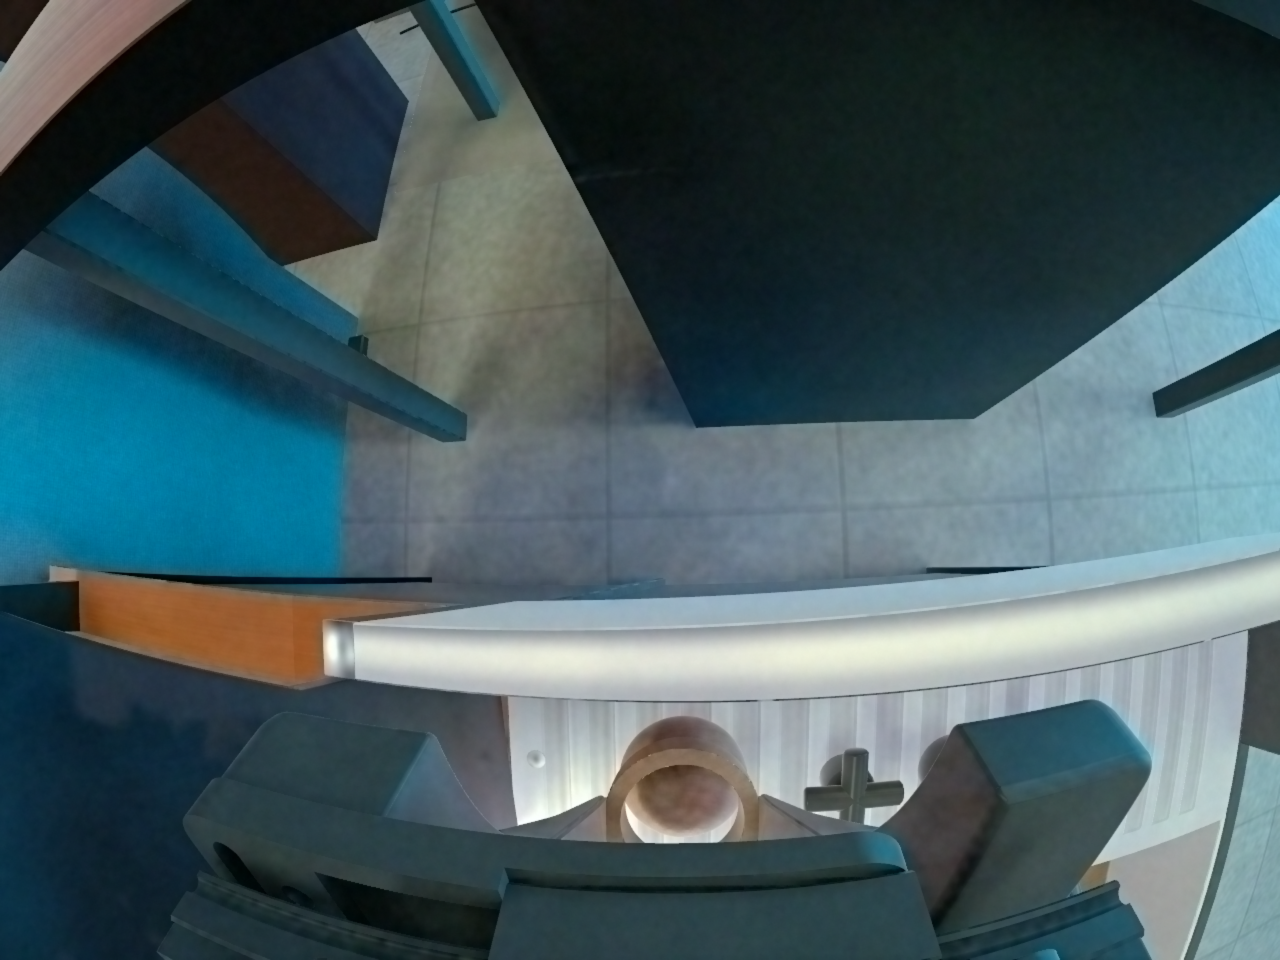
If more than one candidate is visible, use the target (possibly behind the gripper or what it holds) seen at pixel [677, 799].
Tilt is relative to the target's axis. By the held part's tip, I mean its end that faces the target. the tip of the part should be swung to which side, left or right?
right
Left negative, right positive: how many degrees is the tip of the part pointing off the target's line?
-4°
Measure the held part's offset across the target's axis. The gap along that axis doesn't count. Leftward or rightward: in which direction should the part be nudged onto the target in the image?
Leftward
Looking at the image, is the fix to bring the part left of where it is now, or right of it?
The fix is to bring it left.
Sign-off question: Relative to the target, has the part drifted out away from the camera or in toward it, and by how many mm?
In toward the camera, 0.6 mm
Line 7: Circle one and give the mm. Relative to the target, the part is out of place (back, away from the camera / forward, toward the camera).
Forward, toward the camera, 0.6 mm
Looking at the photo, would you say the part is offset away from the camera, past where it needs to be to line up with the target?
No
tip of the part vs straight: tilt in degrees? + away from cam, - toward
+7°
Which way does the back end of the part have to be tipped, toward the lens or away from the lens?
Away from the lens
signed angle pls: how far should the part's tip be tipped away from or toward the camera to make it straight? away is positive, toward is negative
-7°
